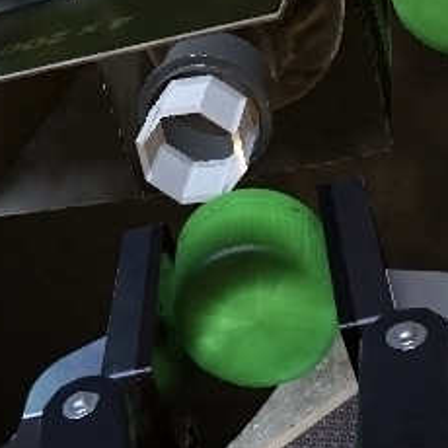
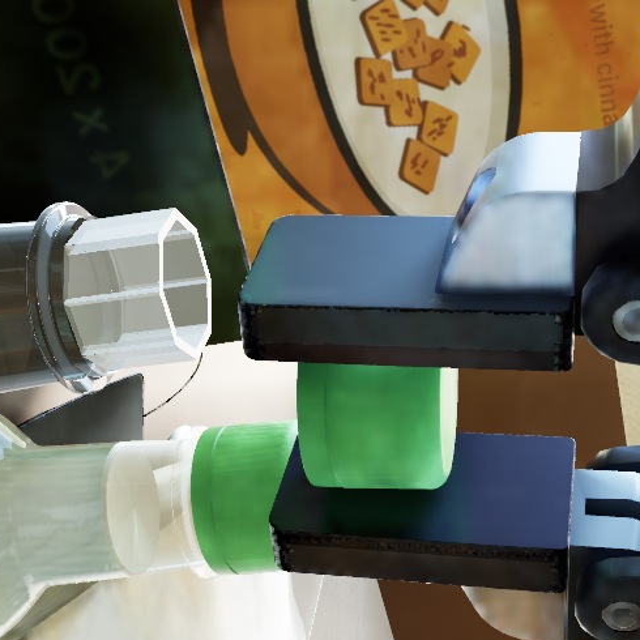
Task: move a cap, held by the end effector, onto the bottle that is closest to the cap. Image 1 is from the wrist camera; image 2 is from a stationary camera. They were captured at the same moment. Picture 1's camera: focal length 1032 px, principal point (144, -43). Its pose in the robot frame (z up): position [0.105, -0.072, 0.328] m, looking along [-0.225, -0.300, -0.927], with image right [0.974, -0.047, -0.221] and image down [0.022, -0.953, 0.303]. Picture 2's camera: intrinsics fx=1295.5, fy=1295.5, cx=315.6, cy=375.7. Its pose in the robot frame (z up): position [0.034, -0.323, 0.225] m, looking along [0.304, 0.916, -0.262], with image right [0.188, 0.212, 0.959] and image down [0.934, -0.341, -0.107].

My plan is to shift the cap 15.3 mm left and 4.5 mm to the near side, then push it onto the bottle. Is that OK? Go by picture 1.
No. Tilt the cap's rear end 7° left and 3° to the far side, pivoting on its leading end. Then make that move, and slide it straight on.
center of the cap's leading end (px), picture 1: (254, 257)
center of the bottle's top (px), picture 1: (190, 155)
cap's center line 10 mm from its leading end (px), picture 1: (255, 293)
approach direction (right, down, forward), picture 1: [0.22, -0.30, 0.93]
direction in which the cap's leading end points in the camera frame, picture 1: [0.08, -0.29, 0.95]
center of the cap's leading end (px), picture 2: (317, 385)
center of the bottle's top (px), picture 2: (186, 284)
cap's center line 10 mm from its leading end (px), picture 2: (394, 387)
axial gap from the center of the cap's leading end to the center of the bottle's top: 17.5 mm
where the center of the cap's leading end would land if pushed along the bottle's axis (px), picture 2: (189, 399)
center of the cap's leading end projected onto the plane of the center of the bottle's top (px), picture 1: (266, 201)
